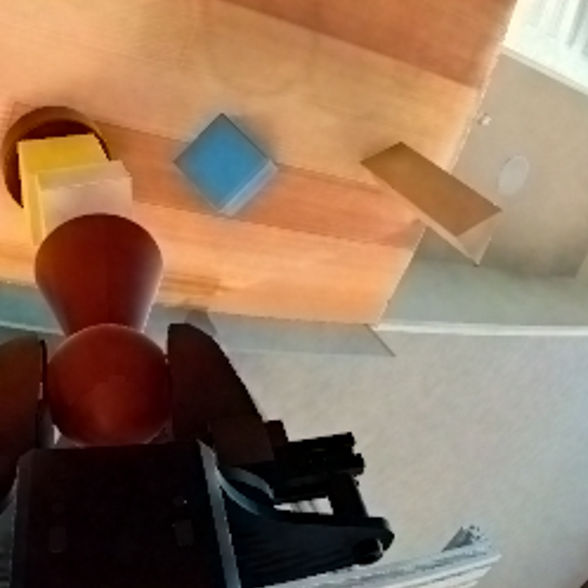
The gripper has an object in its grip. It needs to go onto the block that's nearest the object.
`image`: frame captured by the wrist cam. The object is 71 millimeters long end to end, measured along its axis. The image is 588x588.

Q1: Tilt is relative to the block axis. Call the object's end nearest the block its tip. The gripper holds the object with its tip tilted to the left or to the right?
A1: The tip is tilted to the right.
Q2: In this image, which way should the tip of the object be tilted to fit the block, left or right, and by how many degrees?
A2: Left, 9 degrees
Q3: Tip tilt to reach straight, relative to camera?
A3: 4° toward the camera.
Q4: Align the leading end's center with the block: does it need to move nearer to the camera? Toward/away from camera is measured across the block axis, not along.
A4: yes
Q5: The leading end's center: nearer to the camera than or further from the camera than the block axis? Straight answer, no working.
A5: further
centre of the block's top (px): (89, 224)
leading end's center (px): (98, 267)
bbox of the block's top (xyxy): [40, 176, 135, 269]
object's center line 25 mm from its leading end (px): (102, 315)
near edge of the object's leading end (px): (77, 214)
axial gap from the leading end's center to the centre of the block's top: 11.9 mm
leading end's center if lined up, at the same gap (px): (97, 243)
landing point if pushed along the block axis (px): (90, 248)
